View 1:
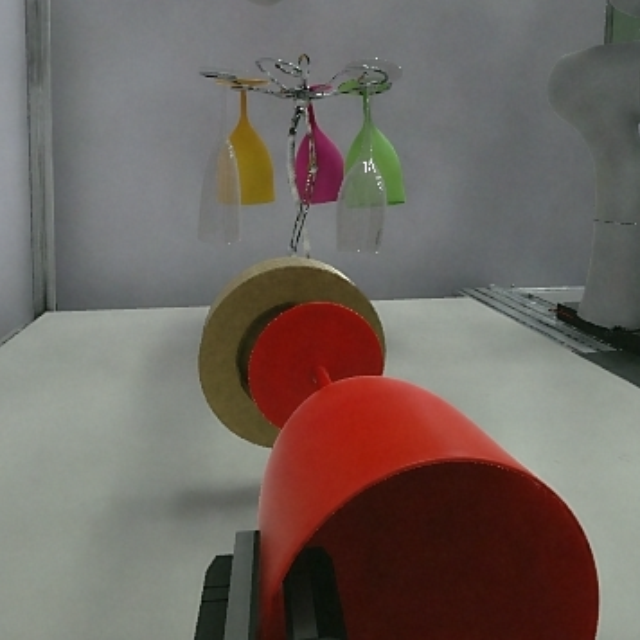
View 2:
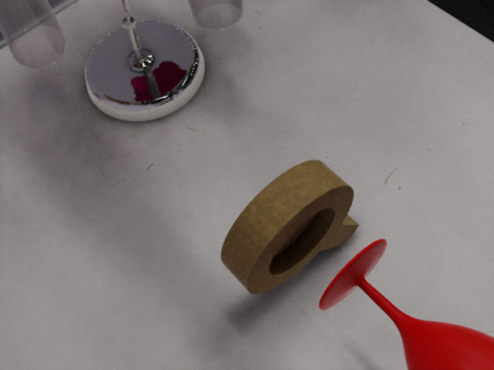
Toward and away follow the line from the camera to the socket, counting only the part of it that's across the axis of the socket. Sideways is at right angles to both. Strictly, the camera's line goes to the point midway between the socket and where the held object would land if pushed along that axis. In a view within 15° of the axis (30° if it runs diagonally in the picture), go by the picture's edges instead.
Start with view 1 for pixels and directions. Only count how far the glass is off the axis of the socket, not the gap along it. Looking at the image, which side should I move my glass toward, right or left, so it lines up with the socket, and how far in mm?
Left, 10.0 mm
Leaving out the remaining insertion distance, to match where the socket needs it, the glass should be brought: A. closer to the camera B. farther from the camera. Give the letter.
B
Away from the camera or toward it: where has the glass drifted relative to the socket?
Toward it
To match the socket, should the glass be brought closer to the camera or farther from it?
Farther
